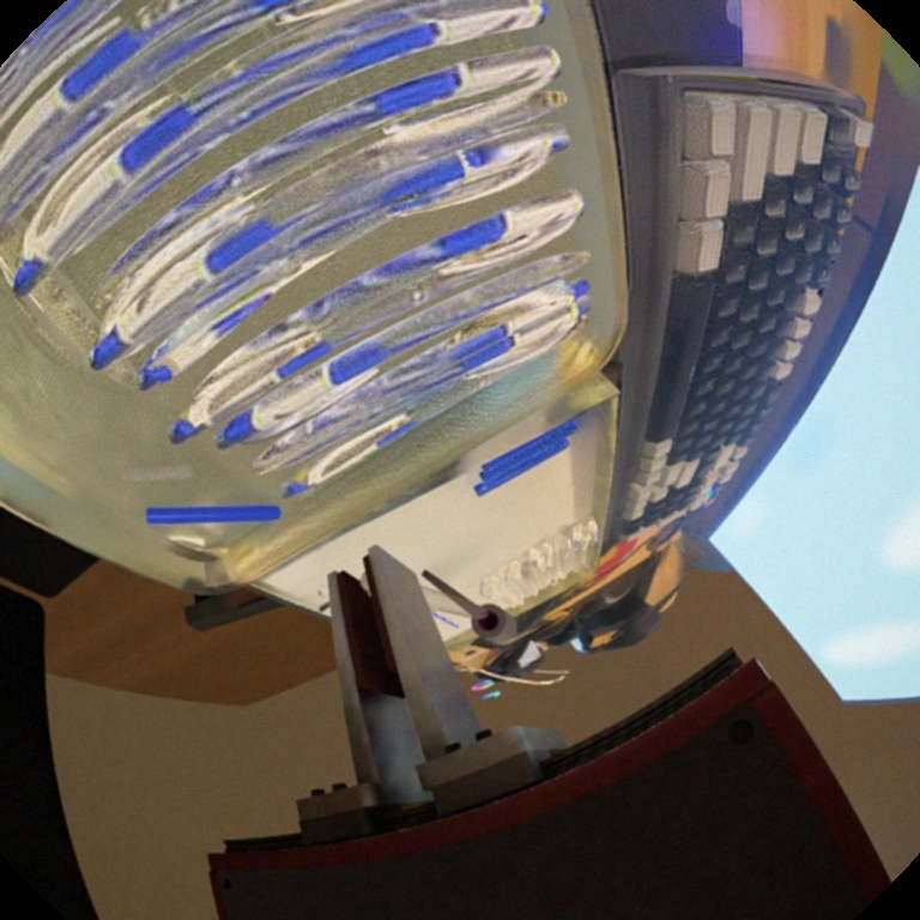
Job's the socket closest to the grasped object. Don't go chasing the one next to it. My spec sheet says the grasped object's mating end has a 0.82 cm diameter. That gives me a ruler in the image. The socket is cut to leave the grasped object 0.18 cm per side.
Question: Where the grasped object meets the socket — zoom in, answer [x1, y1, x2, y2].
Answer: [400, 560, 520, 680]
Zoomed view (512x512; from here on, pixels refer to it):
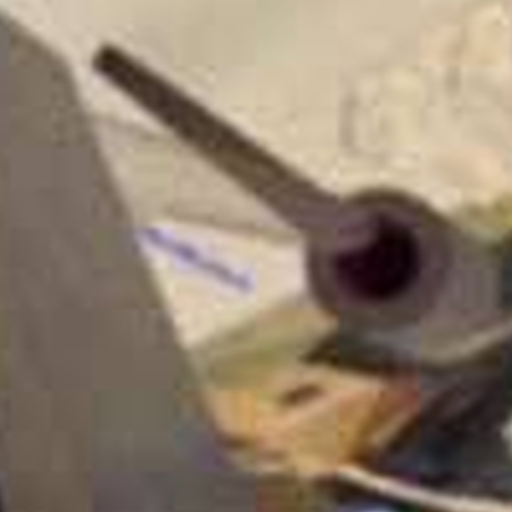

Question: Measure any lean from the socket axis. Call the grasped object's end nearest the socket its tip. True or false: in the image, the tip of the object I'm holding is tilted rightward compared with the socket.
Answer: True

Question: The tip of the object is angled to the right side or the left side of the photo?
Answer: It is angled to the right side.

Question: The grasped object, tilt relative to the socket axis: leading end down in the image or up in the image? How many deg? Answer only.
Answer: Up, 3.1 degrees

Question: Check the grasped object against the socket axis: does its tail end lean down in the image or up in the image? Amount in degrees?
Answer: Down, 3.1 degrees

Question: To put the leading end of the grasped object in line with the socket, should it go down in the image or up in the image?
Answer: Down
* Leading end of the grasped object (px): (364, 230)
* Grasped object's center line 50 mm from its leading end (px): (234, 195)
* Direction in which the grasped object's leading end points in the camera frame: [0.36, 0.42, 0.84]
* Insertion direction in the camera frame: [0.29, 0.48, 0.83]
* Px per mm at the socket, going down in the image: 6.7

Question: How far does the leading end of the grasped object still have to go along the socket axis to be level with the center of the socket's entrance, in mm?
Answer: Can't tell exactly from this far: roughly 0 to 8 mm. A closer look would settle it.
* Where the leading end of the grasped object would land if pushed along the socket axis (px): (367, 232)
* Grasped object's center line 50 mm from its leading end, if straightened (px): (263, 172)
